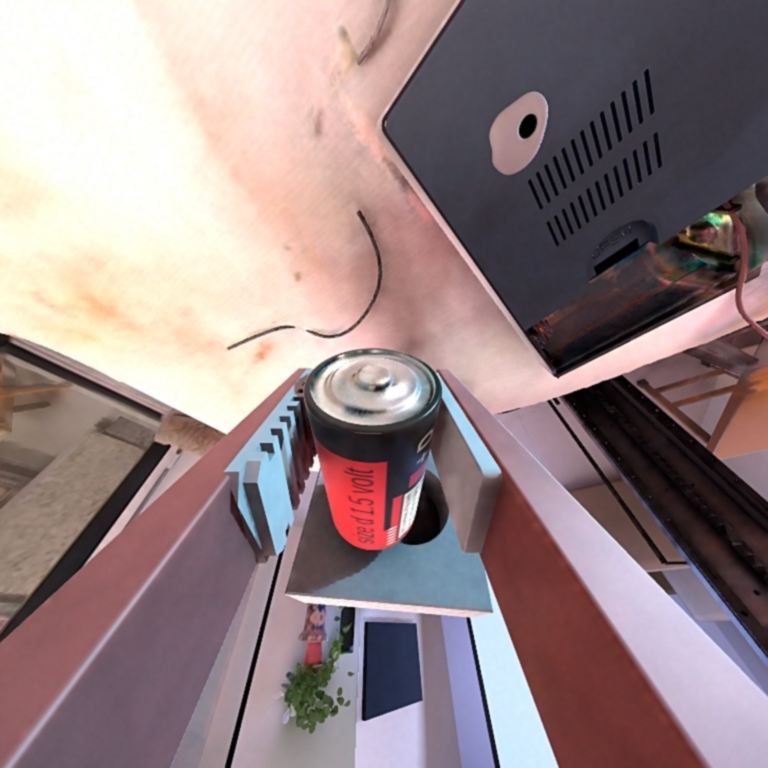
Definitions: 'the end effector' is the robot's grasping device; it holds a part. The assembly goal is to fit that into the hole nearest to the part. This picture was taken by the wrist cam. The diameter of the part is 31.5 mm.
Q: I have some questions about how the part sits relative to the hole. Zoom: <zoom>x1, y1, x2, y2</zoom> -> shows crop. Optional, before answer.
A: <zoom>160, 330, 530, 700</zoom>
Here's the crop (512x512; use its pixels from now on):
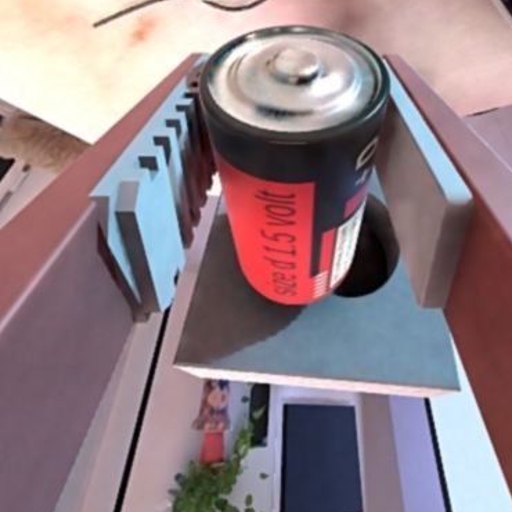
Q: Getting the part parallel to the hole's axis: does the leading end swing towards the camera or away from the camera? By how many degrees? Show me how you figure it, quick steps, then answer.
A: If it were straight, the part would be seen about 20° from end-on
It's seen about 26° from end-on
Its rear end leans 26 - 20 = 6° away from the camera, so its leading end points towards the camera
=> Away, 6 deg
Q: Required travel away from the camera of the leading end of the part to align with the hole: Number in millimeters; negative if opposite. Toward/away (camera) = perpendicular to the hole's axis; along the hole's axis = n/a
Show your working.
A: Leading end at (296, 238), hole at (346, 234)
Gap along the axis ≈ 9.5 mm
Pushed straight in, it lands at (297, 250)
Its miss has a component of 22.0 px towards the camera
Scale that way ≈ 3.54 px/mm
Offset = 22.0 / 3.54 = 6.2 mm
=> 6.2
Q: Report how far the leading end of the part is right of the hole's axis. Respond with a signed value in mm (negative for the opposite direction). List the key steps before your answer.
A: Leading end at (296, 238), hole at (346, 234)
Gap along the axis ≈ 9.5 mm
Pushed straight in, it lands at (297, 250)
Its miss has a component of 47.5 px left
Scale that way ≈ 3.36 px/mm
Offset = 47.5 / 3.36 = 14.1 mm
=> -14.1
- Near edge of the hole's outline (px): (344, 297)
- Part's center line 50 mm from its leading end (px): (295, 102)
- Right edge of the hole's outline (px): (400, 241)
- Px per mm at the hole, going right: 3.3
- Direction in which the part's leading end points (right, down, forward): [-0.02, 0.80, 0.60]
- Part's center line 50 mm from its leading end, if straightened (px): (289, 123)
